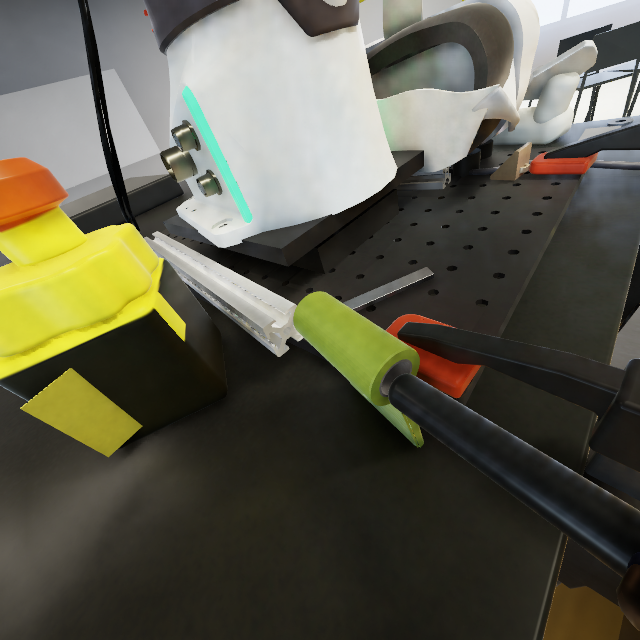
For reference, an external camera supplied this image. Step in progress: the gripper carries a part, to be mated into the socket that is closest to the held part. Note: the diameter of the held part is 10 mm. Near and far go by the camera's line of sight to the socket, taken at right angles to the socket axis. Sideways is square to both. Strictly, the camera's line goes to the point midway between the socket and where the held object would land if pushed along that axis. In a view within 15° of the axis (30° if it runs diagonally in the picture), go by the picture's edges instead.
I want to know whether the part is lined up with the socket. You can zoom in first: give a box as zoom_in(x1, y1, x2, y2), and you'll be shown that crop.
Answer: zoom_in(340, 310, 510, 480)
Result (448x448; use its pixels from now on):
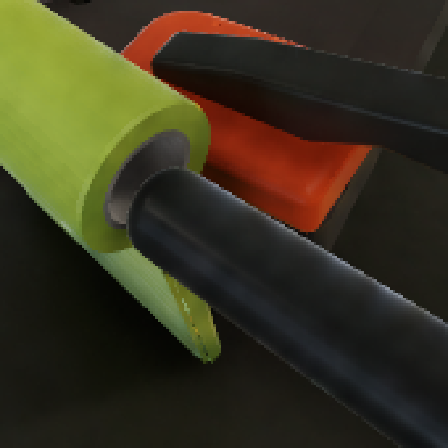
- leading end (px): [147, 199]
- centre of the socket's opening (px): [148, 180]
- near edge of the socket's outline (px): [127, 163]
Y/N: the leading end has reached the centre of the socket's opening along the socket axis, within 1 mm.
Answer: yes
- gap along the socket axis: 1 mm
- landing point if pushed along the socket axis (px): [143, 196]
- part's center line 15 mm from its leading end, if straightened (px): [269, 298]
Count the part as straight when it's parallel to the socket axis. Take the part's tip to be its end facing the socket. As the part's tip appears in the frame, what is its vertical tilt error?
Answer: Tip tilted down
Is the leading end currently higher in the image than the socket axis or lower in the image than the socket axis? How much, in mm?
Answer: 2 mm lower
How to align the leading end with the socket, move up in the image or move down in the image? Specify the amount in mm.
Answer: 2 mm up
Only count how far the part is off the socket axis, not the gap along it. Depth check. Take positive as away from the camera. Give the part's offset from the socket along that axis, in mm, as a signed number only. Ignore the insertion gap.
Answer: +1
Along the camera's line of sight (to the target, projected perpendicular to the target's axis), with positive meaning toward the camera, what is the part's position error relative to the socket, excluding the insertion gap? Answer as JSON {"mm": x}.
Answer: {"mm": -1}
